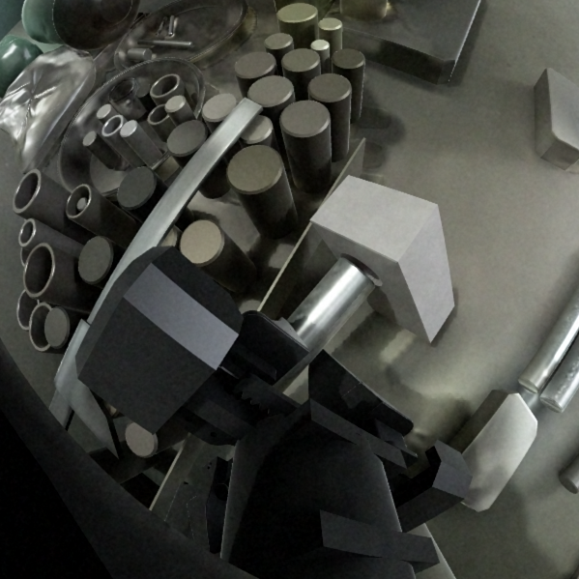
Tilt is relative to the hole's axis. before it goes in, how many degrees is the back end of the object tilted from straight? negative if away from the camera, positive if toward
-8°

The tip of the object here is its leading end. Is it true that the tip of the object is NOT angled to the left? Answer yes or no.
yes
